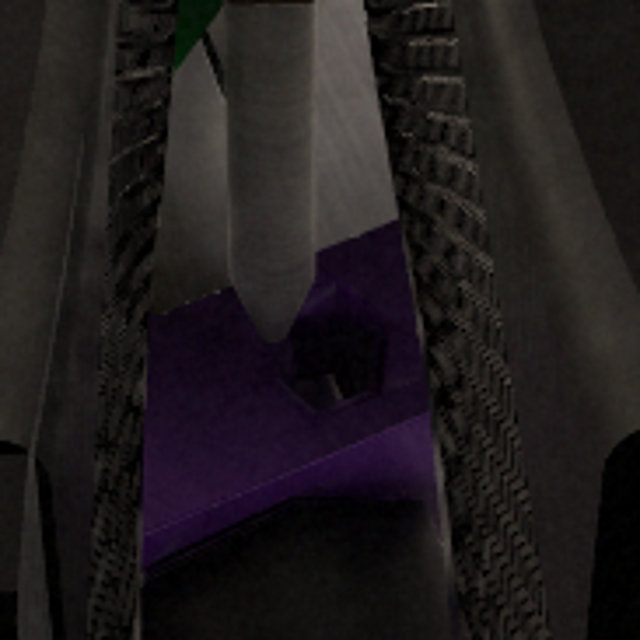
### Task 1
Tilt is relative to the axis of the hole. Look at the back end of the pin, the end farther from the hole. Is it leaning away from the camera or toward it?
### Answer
Away

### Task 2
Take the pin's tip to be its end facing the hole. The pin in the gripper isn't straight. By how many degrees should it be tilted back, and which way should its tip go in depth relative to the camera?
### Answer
11°, tip away from the camera

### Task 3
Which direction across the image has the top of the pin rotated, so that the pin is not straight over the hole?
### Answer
Right

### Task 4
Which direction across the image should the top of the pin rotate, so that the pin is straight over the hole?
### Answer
Left

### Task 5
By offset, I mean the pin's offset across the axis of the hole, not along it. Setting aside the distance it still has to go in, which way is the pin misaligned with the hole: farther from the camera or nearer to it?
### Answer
Farther

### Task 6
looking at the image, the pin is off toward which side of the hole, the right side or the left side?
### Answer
the left side

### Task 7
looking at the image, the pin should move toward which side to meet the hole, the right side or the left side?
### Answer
the right side

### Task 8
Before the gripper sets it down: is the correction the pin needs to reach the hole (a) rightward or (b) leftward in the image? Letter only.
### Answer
a
